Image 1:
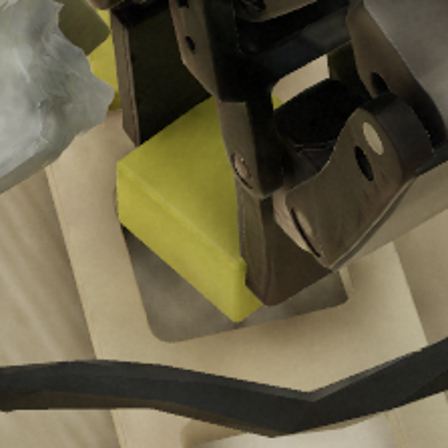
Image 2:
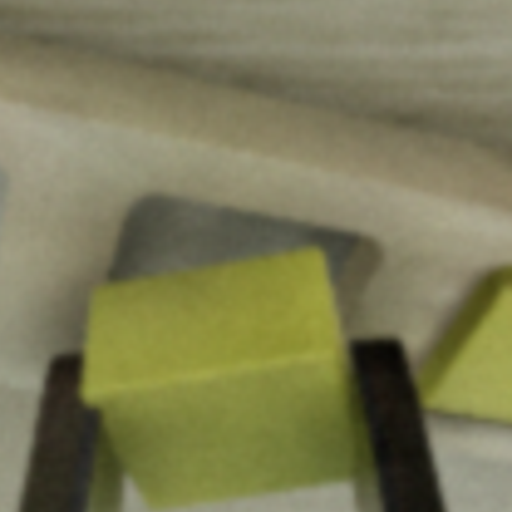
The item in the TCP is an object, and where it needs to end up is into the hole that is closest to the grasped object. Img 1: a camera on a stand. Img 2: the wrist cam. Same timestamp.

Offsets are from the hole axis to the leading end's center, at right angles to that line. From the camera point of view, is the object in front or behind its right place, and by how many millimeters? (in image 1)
Behind, 0.9 mm
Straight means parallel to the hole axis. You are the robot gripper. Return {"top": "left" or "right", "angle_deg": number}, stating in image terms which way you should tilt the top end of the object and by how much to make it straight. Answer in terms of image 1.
{"top": "left", "angle_deg": 2}
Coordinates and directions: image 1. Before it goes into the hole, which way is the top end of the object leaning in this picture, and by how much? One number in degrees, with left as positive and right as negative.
-2°
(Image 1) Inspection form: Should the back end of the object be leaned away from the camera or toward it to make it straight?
The back end should be leaned 3° toward the camera.
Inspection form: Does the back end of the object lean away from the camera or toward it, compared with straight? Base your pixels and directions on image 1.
The back end leans 3° away from the camera.
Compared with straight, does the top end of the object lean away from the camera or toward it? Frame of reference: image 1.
away
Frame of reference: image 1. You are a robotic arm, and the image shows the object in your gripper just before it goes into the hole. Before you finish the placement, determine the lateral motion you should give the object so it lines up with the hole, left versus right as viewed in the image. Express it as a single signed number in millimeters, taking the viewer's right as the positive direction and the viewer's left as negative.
-1.6 mm
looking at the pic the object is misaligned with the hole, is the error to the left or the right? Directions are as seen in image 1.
to the right
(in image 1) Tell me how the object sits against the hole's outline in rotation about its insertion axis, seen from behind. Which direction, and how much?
Counterclockwise, 29 degrees
